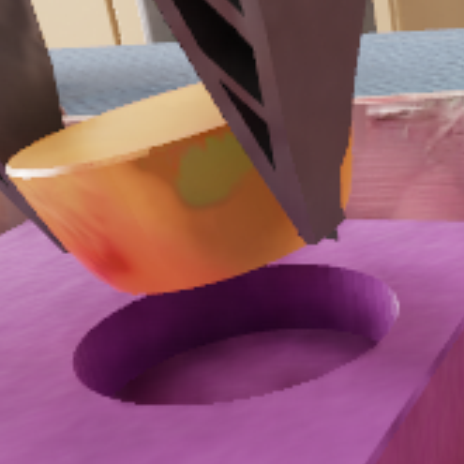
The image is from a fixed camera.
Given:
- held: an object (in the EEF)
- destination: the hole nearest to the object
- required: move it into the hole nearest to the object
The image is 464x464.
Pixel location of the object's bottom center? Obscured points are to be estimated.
[228, 241]
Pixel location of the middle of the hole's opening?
[239, 325]
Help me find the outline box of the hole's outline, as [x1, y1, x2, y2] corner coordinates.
[72, 264, 398, 406]
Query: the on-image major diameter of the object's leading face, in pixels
263
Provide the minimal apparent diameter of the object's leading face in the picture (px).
68
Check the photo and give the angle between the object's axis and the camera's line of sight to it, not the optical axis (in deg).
75
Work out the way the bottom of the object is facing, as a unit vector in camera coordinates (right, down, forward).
[0.24, 0.89, 0.39]
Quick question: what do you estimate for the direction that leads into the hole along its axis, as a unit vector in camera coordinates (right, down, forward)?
[0.09, 0.91, 0.42]
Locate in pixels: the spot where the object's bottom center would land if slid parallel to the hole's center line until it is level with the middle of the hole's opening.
[242, 310]
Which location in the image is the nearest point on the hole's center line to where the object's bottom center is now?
[224, 254]
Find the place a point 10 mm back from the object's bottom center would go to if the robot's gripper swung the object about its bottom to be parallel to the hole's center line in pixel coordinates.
[212, 162]
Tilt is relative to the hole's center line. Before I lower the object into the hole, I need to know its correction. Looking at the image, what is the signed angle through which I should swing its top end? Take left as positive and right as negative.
-8°
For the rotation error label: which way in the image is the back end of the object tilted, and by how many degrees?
Left, 8°
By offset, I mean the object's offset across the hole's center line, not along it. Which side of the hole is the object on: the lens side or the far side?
the far side
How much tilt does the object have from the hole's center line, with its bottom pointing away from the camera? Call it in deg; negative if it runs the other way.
-4
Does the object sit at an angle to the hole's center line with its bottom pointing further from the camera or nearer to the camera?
Nearer
